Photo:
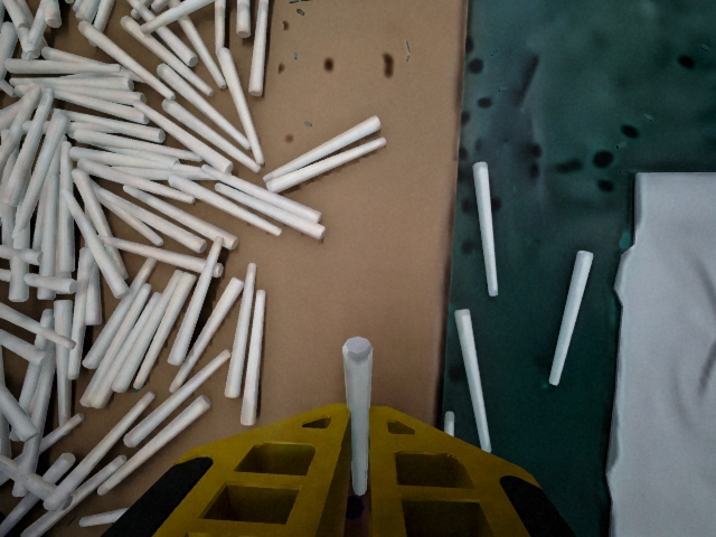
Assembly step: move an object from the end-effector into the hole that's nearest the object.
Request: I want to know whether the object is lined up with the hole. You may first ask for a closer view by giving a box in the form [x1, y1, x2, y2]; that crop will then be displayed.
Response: [290, 397, 430, 537]
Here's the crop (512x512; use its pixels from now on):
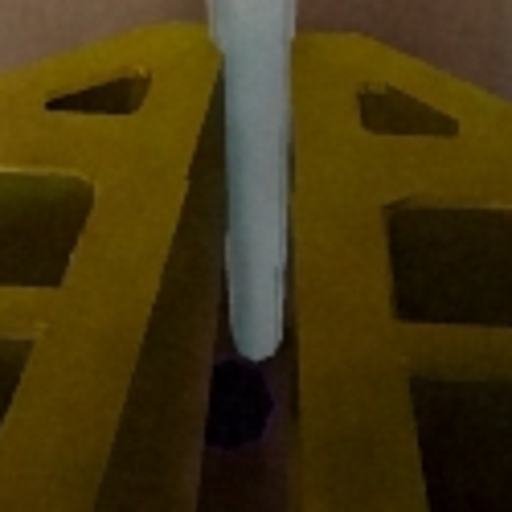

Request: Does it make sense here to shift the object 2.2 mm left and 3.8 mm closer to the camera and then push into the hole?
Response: No. Tilt the object's tail end 5 degrees farther from the camera, pivoting on its leading end. Then make that move, and guide it straight in.

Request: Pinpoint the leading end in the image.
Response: [256, 342]

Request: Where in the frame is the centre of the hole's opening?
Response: [228, 404]

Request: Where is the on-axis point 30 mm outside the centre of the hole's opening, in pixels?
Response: [216, 97]

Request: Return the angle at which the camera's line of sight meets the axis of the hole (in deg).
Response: 32

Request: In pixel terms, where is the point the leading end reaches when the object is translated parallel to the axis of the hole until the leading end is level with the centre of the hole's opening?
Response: [257, 351]
